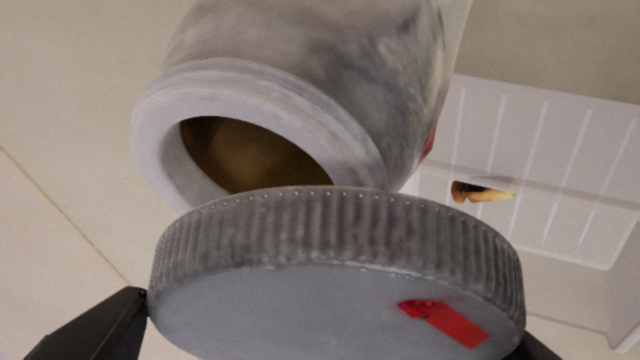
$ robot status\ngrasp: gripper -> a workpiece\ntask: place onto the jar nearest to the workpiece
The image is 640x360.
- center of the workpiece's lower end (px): (335, 276)
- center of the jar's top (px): (245, 191)
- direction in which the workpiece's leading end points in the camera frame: [0.06, -0.85, 0.53]
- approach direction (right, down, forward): [0.34, -0.73, 0.59]
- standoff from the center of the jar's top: 12 mm
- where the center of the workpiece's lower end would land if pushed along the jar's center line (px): (361, 211)
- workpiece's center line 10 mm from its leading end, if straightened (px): (311, 338)
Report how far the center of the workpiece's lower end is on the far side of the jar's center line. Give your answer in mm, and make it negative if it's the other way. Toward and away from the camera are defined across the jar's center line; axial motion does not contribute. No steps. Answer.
-9
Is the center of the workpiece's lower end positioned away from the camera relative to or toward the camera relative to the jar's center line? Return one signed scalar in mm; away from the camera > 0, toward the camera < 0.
-9
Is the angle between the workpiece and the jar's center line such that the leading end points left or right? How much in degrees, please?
18 degrees left
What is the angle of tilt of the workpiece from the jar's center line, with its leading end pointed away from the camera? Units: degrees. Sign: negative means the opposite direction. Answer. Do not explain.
-2
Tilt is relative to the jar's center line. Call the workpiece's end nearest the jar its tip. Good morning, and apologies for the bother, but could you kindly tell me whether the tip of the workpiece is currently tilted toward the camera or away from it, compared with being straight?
Toward
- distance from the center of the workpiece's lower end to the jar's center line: 20 mm
